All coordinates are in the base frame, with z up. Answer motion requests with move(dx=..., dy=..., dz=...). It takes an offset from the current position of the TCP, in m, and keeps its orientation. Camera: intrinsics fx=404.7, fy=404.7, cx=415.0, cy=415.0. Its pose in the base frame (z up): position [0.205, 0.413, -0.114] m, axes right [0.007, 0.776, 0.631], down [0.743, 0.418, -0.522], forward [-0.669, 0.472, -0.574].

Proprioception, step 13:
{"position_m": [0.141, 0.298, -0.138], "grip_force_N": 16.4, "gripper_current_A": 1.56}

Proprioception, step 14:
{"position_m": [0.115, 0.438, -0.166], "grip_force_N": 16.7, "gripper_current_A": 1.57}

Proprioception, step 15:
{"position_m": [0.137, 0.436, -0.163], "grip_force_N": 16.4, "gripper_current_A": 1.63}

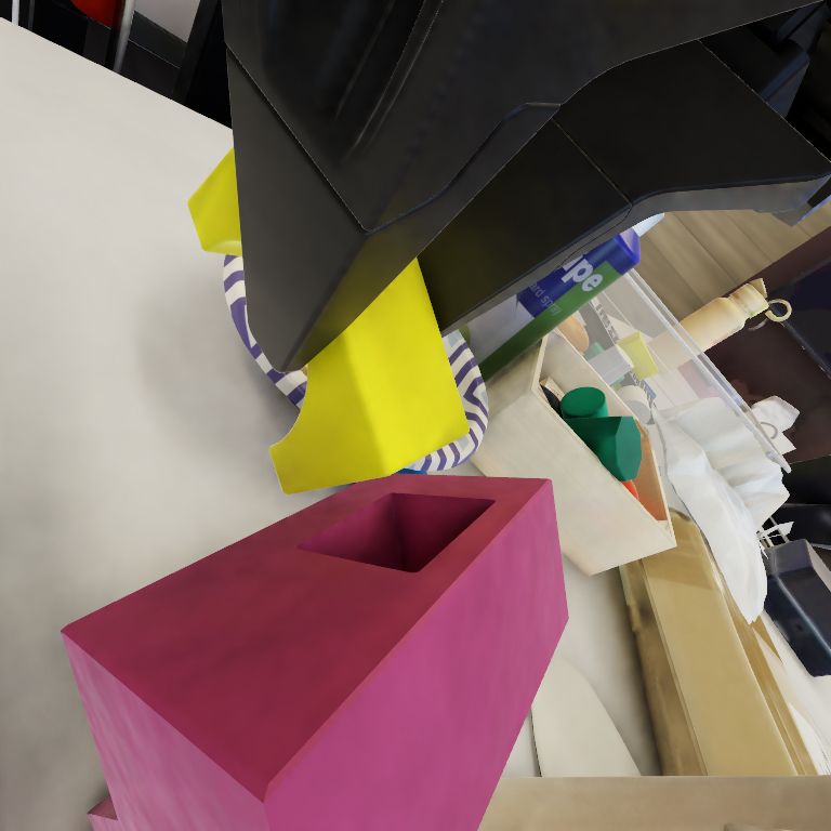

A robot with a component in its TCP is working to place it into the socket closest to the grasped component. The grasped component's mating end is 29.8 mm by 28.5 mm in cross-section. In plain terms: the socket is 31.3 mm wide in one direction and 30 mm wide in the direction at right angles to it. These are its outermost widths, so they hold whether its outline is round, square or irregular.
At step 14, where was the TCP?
[0.115, 0.438, -0.166]
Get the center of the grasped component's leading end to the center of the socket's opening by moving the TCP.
move(dx=0.009, dy=0.008, dz=-0.005)
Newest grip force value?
16.4 N
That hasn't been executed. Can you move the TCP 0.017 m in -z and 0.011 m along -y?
move(dx=0.000, dy=-0.011, dz=-0.017)
